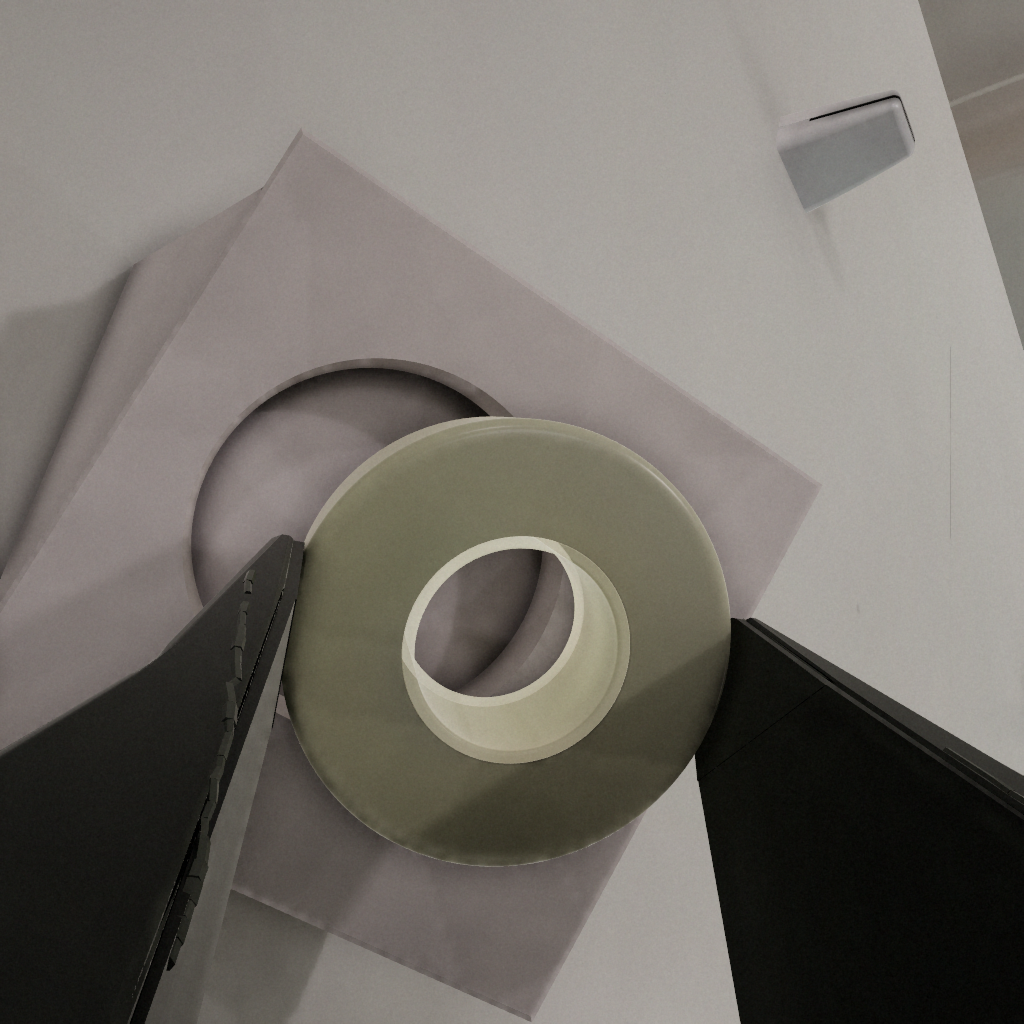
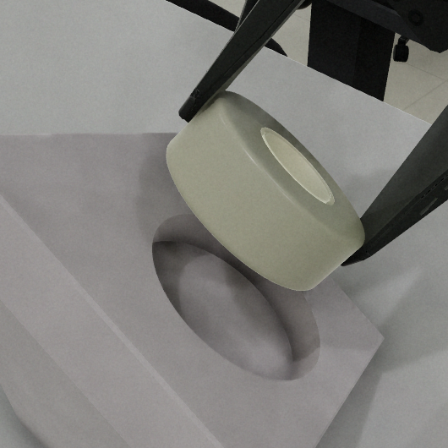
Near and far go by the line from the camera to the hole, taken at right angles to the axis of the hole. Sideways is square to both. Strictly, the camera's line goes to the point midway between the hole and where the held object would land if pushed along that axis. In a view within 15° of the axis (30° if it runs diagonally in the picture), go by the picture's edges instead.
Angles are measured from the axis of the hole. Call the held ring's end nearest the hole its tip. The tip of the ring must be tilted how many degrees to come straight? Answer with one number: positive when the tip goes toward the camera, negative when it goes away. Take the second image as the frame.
-5°
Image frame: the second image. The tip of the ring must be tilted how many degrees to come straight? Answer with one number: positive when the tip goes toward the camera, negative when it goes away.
-5°
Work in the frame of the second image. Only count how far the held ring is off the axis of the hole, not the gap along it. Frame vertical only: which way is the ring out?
Toward the top
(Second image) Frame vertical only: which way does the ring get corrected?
Toward the bottom
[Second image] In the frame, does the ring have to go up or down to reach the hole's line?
It has to go down in the frame.
